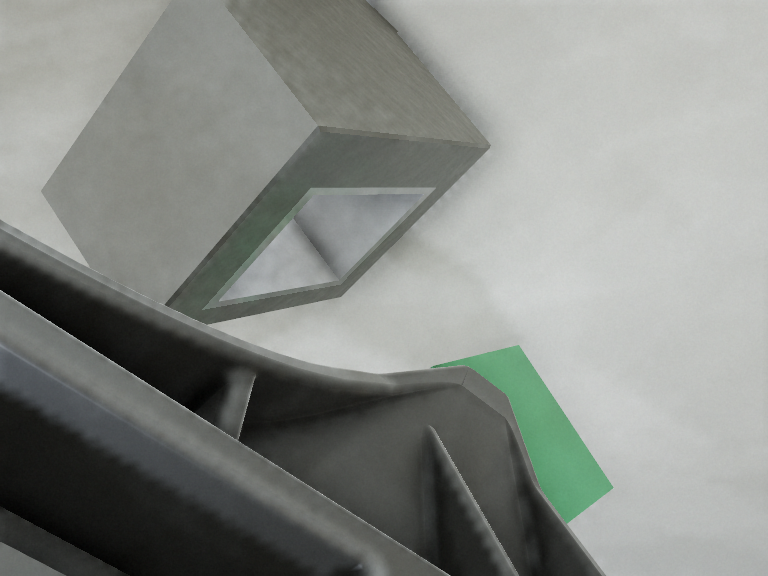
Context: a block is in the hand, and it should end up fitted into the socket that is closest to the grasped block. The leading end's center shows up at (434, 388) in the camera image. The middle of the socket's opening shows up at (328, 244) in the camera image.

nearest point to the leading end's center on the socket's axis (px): (429, 380)
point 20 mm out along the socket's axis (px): (386, 322)
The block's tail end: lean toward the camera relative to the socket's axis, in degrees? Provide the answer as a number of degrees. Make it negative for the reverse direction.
+2
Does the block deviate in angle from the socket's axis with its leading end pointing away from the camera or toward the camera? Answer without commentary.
away
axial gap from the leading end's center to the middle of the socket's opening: 34 mm
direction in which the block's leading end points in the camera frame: [-0.51, -0.81, 0.29]
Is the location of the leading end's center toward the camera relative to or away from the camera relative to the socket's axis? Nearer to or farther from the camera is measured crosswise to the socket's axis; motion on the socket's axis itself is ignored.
away
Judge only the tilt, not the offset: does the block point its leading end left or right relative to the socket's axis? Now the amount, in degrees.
right, 5°
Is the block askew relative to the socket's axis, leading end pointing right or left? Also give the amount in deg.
right, 5°
